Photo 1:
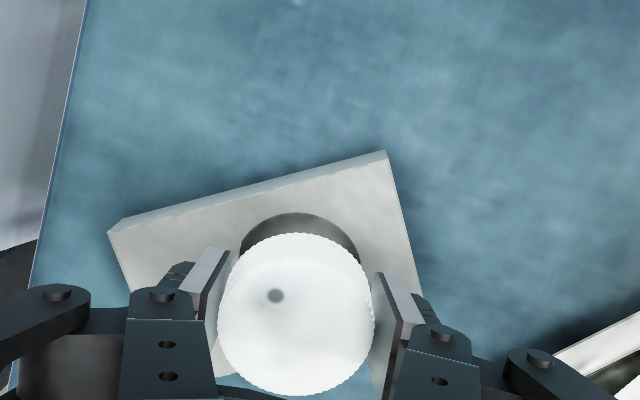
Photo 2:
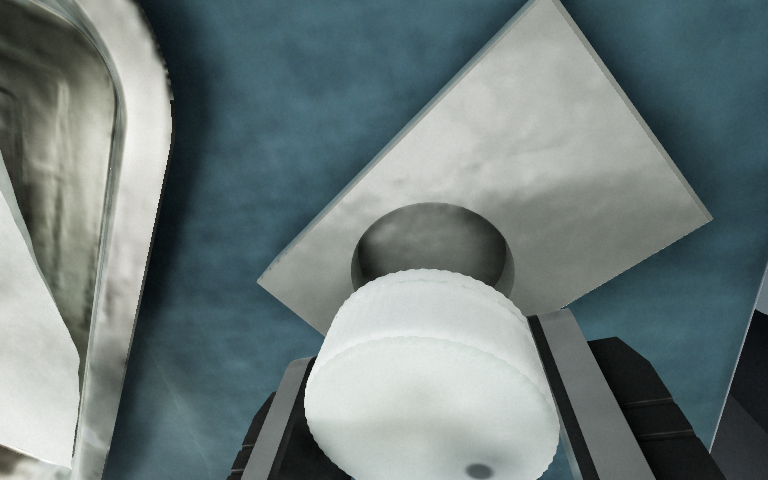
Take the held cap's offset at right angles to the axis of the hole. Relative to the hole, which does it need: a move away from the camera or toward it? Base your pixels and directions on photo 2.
toward
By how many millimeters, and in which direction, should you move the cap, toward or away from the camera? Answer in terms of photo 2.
3 mm toward the camera
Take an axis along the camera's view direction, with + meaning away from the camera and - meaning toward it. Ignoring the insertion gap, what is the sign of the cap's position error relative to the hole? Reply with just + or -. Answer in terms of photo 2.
+
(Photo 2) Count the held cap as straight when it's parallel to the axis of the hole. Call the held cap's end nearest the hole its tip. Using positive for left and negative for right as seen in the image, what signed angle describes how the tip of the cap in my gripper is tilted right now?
-3°
